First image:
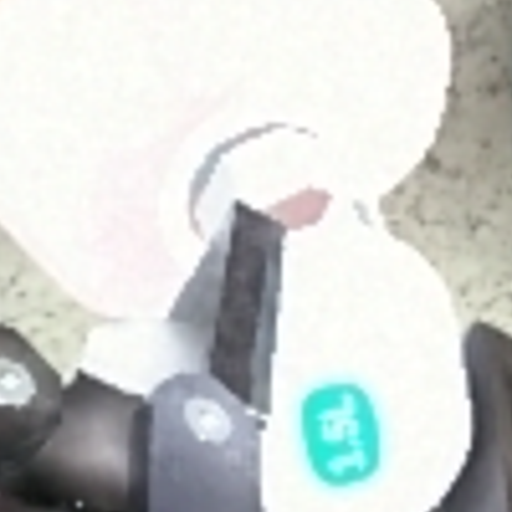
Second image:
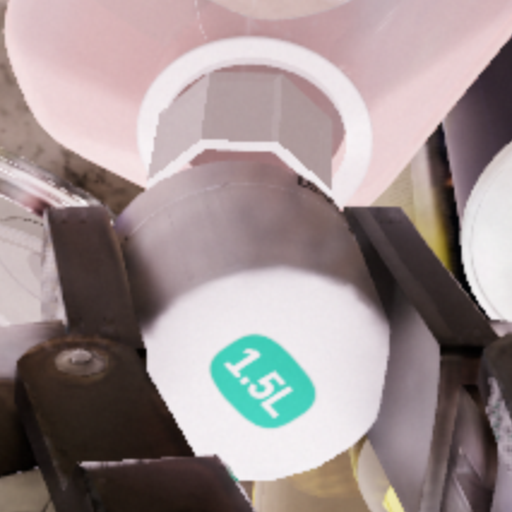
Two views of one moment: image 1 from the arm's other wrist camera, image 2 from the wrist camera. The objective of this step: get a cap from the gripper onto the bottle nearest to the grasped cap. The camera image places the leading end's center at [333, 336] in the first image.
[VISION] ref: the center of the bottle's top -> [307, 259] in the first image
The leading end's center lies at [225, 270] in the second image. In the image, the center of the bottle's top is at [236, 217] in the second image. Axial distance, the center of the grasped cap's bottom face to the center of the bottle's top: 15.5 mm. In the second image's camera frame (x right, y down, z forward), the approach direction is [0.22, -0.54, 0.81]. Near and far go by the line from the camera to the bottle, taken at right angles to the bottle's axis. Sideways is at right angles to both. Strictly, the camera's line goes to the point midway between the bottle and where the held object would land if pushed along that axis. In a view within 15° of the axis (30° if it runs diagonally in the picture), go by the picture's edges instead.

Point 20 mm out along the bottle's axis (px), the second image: [228, 311]
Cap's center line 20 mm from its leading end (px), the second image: [258, 369]
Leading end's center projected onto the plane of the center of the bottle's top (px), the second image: [232, 200]
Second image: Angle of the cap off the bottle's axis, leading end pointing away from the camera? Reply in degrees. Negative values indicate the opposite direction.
5
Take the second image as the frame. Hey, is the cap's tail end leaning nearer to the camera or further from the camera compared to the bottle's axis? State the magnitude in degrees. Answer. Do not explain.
Nearer, 5 deg
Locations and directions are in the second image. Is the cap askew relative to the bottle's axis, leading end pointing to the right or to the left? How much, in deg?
Left, 13 deg
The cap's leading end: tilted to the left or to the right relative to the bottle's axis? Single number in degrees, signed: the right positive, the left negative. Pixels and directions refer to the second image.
-13
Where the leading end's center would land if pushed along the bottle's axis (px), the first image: [303, 277]
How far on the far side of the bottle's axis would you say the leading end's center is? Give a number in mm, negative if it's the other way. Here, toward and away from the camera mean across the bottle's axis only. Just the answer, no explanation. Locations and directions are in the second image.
-2.6
